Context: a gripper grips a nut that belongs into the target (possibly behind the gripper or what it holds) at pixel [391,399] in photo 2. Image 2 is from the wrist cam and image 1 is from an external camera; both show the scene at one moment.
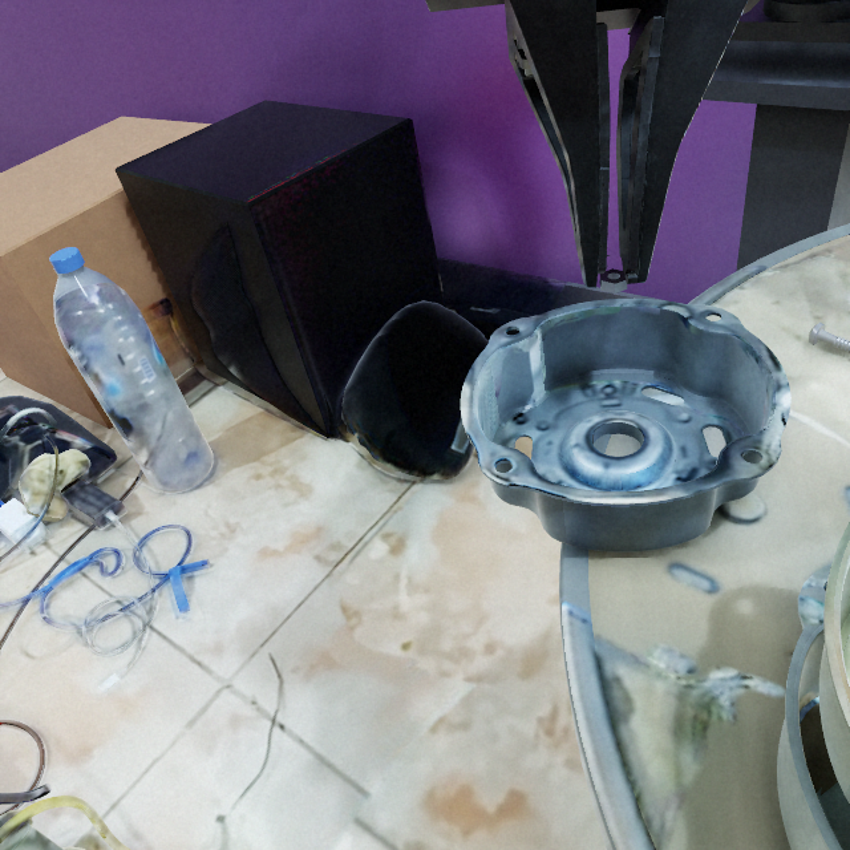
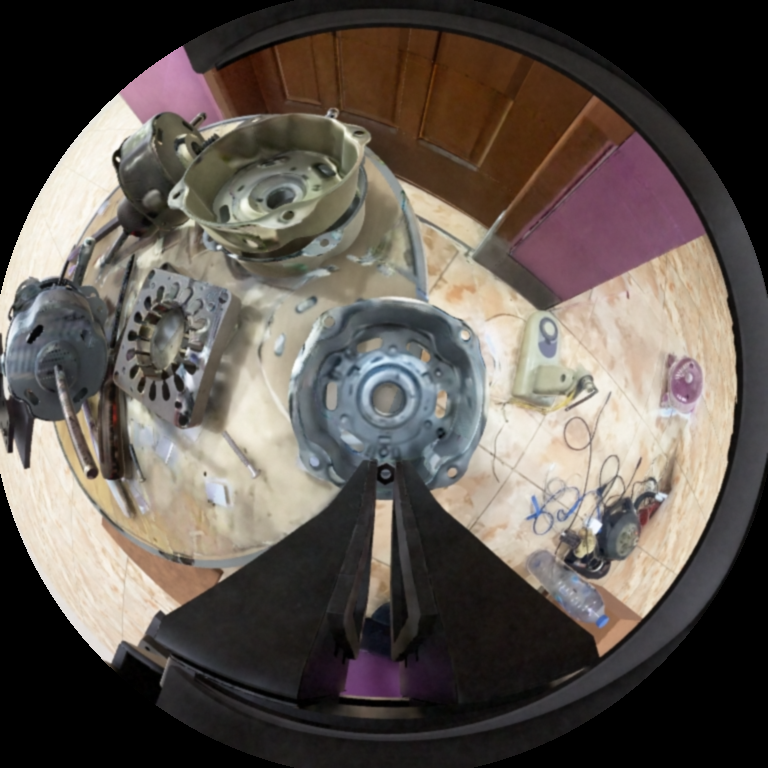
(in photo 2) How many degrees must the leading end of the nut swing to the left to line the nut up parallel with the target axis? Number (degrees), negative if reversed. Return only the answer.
4

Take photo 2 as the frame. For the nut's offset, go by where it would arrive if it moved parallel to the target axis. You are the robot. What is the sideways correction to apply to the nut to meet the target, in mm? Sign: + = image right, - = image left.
+3.2 mm

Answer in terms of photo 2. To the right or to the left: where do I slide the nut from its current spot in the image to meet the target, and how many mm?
To the right, 3.2 mm

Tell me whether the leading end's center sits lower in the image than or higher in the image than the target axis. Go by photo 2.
lower

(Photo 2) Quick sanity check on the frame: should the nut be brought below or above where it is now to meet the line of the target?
Above
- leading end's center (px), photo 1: [613, 285]
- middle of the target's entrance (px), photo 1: [617, 385]
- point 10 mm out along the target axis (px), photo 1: [617, 357]
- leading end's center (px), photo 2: [385, 471]
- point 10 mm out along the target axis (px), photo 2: [393, 399]
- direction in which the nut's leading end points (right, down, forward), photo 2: [0.02, 0.03, 1.00]
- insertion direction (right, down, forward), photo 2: [-0.05, 0.03, 1.00]
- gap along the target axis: 16.2 mm
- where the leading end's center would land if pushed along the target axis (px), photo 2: [383, 460]
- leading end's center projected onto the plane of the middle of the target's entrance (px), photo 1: [613, 331]

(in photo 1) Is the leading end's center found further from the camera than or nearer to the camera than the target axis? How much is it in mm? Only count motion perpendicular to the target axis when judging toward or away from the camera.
26.5 mm further

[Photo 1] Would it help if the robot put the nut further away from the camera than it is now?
No
